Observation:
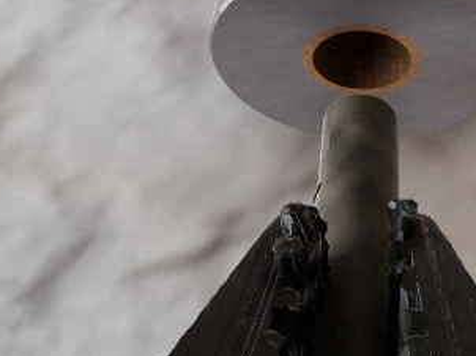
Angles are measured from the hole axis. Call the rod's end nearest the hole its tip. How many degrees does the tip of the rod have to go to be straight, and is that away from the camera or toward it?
14.1°, toward the camera
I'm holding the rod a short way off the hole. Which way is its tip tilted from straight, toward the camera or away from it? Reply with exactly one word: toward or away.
away
